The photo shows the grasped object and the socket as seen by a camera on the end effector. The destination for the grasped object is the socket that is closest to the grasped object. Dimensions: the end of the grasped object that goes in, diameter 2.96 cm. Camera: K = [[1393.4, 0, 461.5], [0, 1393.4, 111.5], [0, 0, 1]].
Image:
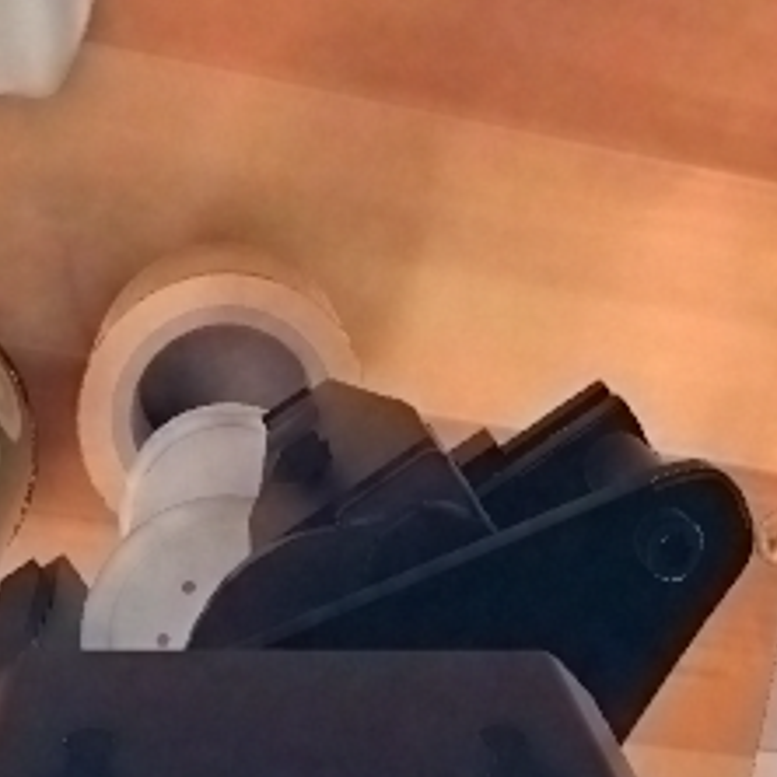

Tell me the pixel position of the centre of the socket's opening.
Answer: [224, 414]
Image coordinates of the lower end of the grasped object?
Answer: [225, 503]
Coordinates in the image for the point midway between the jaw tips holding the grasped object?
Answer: [224, 566]
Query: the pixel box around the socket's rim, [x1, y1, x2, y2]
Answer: [130, 323, 315, 504]
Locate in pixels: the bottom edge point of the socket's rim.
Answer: [224, 504]
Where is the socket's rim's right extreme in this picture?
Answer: [315, 410]
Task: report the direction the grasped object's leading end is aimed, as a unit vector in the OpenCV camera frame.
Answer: [-0.16, -0.01, 0.99]
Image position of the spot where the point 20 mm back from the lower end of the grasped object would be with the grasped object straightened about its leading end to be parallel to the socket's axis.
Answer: [227, 550]
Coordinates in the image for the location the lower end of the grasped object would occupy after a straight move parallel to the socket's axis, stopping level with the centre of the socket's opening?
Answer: [223, 446]
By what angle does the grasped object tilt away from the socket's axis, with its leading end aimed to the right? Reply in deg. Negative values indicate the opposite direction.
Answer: 1
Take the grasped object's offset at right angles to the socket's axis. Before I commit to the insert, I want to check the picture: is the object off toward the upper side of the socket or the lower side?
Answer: It's off toward the lower side in the picture.
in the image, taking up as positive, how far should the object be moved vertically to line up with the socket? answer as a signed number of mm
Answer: +5.5 mm
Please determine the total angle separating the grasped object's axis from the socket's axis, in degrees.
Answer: 2
